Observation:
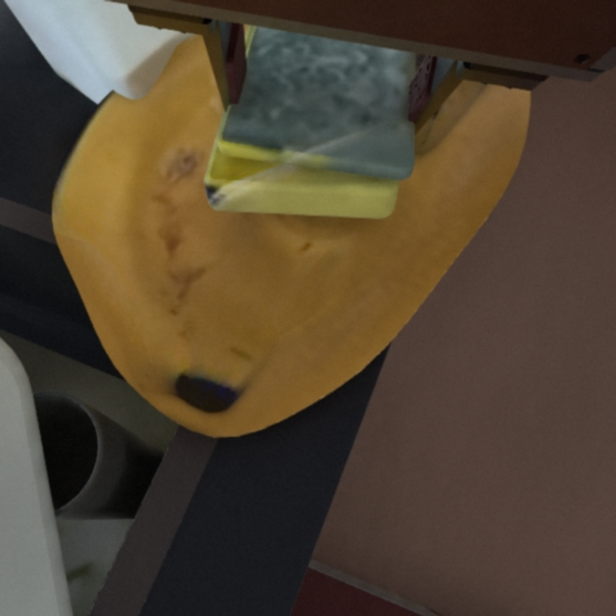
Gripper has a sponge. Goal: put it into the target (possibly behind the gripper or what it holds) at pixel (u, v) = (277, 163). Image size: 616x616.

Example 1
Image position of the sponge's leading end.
[313, 125]

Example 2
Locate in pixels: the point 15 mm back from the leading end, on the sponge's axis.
[314, 98]

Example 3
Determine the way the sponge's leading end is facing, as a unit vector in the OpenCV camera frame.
[0.07, 0.48, 0.88]

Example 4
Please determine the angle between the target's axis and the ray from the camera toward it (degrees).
40

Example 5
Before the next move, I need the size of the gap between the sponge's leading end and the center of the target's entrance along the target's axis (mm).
10.1

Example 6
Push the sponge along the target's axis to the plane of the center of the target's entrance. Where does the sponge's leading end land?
[313, 140]

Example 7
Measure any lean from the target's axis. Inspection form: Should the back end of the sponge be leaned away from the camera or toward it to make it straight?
The back end should be leaned 9° toward the camera.

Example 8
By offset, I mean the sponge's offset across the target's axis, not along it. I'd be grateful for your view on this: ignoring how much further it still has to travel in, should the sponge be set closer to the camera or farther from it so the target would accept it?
closer

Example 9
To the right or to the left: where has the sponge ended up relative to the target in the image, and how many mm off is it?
To the right, 18.5 mm

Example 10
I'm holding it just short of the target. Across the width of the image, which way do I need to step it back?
To the left.

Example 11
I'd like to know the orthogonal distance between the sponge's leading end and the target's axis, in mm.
22.4
